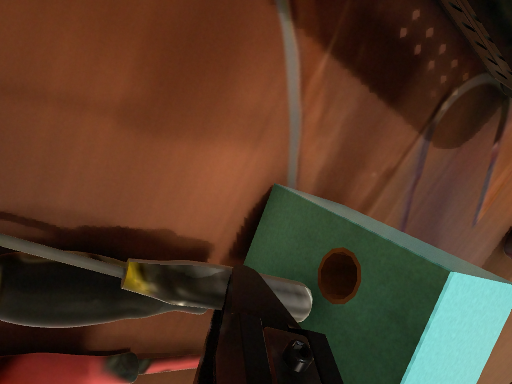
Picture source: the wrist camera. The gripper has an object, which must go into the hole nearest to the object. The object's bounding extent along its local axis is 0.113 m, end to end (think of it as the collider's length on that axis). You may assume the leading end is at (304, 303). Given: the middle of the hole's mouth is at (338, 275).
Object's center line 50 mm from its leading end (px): (147, 272)
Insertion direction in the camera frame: [0.78, 0.23, 0.58]
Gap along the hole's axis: 0.83 cm
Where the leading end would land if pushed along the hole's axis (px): (323, 305)
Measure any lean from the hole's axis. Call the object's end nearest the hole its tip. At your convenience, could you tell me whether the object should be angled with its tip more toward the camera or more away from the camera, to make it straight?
Away
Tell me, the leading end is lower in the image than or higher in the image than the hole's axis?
Lower
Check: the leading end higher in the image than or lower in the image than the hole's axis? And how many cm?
Lower, 0.99 cm
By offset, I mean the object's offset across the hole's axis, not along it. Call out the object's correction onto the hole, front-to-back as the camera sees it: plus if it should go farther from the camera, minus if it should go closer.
-5.4 mm
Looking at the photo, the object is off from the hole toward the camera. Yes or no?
No
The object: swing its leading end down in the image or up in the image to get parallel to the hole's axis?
Up
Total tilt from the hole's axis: 13°
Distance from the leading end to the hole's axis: 1.13 cm
